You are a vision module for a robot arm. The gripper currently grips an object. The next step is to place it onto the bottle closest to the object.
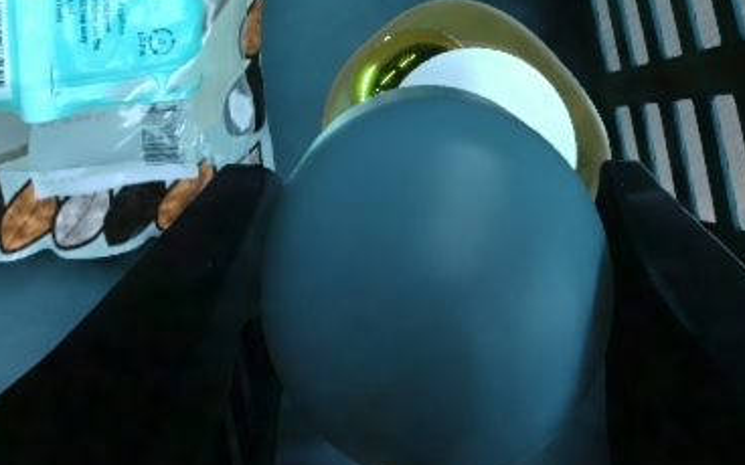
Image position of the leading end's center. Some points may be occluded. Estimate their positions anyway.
(428,237)

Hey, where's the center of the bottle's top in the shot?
(476,149)

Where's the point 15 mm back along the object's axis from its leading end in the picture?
(433,268)

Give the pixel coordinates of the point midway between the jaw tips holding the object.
(431,210)

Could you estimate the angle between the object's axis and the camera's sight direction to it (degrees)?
11

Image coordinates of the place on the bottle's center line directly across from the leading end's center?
(483,152)

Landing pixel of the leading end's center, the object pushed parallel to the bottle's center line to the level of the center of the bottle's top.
(429,220)

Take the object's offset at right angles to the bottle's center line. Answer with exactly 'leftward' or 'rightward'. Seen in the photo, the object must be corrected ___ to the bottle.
rightward

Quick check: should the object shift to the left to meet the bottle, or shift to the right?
It should shift to the right.

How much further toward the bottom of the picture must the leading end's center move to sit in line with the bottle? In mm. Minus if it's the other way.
-9.2

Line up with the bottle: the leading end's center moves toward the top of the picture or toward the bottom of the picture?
up

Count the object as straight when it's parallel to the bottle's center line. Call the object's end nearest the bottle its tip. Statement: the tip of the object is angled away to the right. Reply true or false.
false

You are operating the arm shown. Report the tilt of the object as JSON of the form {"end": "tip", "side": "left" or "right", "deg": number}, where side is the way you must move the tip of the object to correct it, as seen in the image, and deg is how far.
{"end": "tip", "side": "right", "deg": 2}

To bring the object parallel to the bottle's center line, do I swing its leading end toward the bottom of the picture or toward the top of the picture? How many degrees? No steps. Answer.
5° down

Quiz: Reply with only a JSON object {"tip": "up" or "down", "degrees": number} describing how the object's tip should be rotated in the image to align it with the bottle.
{"tip": "down", "degrees": 5}
